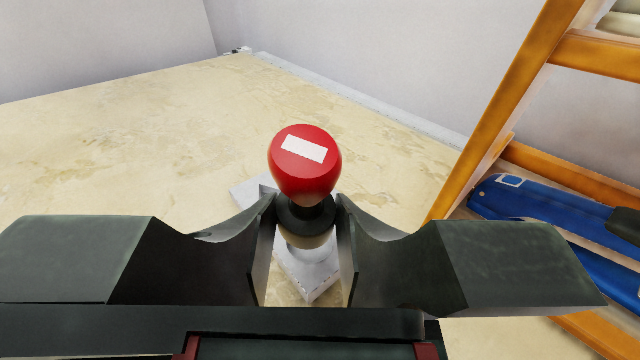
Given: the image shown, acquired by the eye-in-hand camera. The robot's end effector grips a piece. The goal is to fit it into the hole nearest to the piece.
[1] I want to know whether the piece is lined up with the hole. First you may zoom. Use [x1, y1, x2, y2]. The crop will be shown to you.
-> [170, 50, 460, 340]
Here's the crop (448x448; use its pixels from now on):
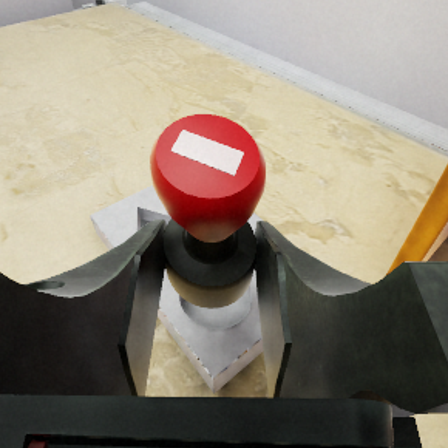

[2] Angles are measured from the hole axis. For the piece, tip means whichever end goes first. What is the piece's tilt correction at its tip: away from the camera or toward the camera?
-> The tip needs 11° toward the camera.

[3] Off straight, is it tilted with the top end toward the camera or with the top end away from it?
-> Top toward

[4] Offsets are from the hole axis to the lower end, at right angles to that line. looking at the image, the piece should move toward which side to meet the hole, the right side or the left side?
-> the right side

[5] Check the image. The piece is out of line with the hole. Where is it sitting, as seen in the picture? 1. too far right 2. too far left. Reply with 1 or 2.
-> 2

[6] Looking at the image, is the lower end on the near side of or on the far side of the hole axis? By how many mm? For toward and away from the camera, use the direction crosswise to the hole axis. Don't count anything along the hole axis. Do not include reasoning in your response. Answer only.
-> near side, 9.9 mm

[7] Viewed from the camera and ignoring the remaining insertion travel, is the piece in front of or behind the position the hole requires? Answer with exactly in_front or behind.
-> in_front
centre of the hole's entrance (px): [215, 293]
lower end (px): [209, 265]
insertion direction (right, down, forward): [-0.01, 0.72, 0.70]
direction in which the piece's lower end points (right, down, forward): [-0.02, 0.57, 0.82]
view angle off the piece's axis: 24°
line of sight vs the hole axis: 31°
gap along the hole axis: 39.3 mm
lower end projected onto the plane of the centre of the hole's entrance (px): [211, 310]
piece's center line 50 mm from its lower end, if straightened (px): [204, 177]
